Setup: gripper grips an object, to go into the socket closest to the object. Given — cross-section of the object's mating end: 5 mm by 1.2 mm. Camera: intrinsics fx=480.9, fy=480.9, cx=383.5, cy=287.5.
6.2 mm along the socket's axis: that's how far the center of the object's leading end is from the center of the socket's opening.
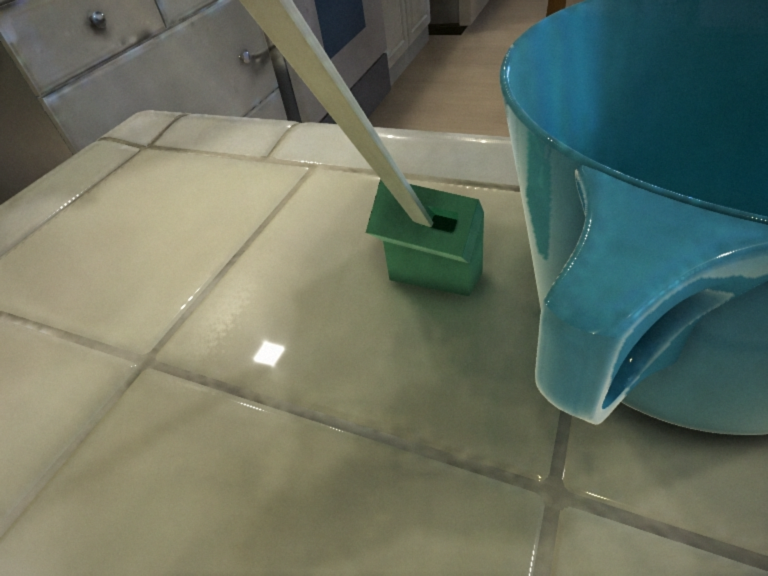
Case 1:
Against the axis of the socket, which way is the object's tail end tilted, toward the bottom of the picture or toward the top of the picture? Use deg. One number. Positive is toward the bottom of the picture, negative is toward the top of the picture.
-4.9
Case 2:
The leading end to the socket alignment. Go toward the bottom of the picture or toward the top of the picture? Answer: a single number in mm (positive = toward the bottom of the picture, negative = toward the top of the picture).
-2
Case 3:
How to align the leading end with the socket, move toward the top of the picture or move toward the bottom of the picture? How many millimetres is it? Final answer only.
Up, 2 mm
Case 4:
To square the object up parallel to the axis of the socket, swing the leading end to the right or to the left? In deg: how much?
Right, 0.6°
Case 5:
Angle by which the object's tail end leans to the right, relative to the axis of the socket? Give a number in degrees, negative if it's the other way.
+0.6
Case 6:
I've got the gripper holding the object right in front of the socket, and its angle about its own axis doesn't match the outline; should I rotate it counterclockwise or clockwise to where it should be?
Rotate it 4.2° counterclockwise.
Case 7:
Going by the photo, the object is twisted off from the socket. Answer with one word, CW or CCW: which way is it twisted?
CW
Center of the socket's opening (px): (439, 218)
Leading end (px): (423, 222)
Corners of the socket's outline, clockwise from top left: (424, 204), (459, 212), (453, 233), (418, 224)
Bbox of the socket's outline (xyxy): [418, 204, 459, 233]
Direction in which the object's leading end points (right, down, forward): [0.26, 0.12, 0.96]
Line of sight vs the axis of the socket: 13.8°
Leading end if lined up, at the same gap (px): (434, 214)
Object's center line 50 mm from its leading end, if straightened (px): (347, 157)
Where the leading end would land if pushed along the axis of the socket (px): (428, 226)
